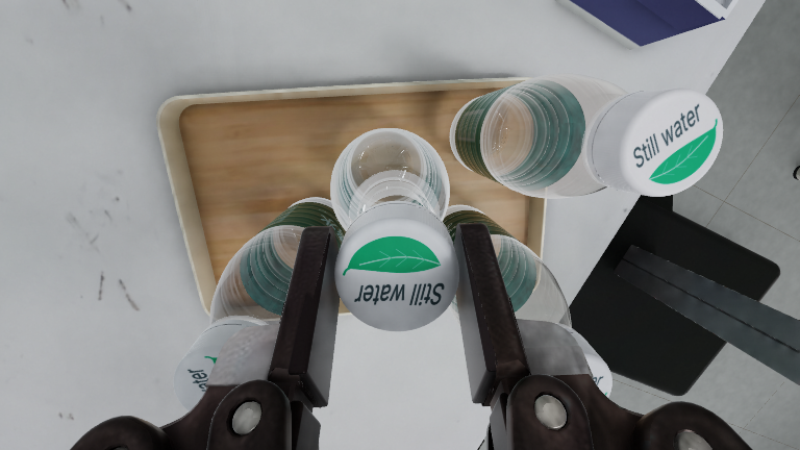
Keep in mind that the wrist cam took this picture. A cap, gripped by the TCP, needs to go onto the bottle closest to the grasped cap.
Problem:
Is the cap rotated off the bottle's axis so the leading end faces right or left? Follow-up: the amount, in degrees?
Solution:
4° right
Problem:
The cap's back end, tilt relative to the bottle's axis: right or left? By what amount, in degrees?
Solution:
4° left
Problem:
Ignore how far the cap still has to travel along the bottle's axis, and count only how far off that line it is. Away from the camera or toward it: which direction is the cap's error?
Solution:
Away from the camera.
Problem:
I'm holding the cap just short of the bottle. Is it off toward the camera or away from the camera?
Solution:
It's off away from the camera.
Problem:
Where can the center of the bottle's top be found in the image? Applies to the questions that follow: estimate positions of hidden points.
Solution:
[397, 230]
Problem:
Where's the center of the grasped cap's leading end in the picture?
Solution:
[397, 254]
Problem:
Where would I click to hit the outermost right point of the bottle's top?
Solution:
[438, 223]
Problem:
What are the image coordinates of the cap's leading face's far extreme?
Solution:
[405, 303]
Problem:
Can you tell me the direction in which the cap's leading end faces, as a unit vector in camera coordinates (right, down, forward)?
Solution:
[0.01, -0.29, 0.96]
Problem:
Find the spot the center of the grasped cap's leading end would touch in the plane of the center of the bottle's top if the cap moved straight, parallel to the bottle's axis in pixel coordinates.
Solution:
[396, 248]
